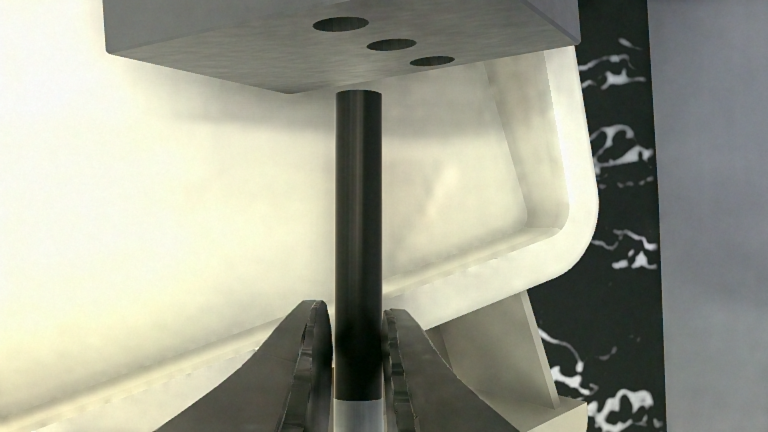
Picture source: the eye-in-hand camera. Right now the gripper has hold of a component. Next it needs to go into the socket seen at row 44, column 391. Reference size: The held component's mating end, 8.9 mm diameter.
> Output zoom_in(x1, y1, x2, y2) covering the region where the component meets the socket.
zoom_in(220, 0, 490, 270)
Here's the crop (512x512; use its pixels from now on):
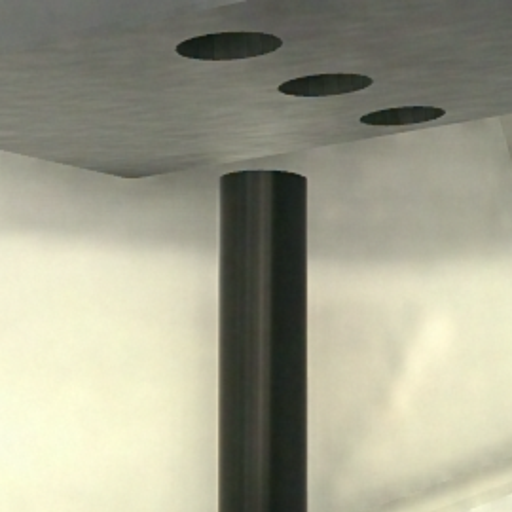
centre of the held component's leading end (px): (262,179)
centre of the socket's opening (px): (325,85)
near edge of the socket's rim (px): (325,73)
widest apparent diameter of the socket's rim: 95 px
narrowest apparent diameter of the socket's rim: 22 px
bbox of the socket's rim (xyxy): [278, 73, 372, 96]
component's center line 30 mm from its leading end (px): (262,478)
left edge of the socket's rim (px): (277,88)
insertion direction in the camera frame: [-0.08, -1.00, 0.03]
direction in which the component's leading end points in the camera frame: [0.00, -1.00, 0.07]
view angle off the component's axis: 78°
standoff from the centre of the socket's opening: 9 mm
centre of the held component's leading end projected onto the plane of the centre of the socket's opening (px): (255,86)
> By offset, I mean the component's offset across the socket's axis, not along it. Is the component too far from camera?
No
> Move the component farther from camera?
Yes
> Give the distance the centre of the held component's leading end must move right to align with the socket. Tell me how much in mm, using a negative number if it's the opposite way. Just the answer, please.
+7
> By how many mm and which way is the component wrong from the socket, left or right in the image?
7 mm left
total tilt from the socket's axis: 5°
